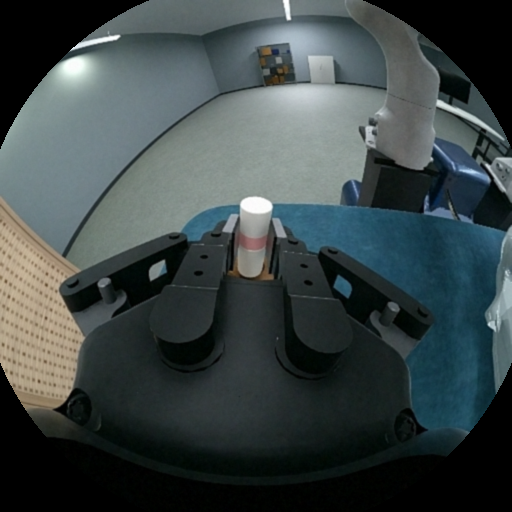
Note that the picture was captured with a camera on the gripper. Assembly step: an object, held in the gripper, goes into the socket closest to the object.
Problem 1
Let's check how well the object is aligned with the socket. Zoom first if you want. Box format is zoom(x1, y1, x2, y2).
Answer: zoom(180, 180, 340, 340)
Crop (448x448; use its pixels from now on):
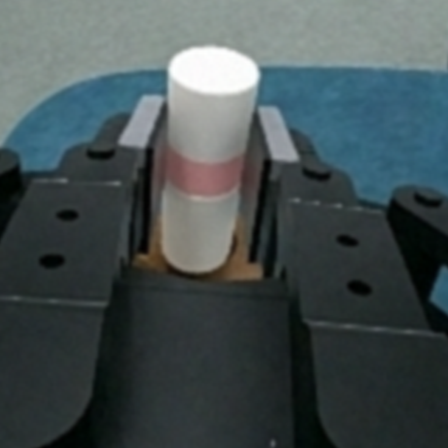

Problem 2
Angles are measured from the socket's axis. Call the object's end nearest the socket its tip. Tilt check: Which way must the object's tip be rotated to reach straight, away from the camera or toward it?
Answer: The tip must be rotated 10° toward the camera.

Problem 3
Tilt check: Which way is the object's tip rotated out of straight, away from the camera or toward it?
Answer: The tip is rotated 10° away from the camera.

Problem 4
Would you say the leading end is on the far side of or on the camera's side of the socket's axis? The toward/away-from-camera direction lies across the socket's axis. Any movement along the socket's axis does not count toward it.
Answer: Camera's side

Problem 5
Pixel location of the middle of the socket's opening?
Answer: [199, 242]

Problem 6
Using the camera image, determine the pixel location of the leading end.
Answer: [195, 246]

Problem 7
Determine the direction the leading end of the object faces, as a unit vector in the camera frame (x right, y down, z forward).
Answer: [-0.09, 0.68, 0.72]

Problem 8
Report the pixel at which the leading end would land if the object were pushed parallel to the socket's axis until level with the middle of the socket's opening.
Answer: [196, 259]

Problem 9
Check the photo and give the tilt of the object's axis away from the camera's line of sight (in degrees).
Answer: 40°

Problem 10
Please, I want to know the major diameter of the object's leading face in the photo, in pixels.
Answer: 68 px

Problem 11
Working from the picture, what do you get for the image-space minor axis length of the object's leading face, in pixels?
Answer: 52 px

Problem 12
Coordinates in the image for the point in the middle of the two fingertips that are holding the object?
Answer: [205, 150]

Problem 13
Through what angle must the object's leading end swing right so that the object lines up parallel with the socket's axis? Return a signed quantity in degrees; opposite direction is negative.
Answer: 6

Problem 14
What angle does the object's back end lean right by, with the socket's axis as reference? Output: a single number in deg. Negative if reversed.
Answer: 6

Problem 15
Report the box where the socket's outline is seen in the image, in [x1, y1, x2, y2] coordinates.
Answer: [161, 219, 237, 268]
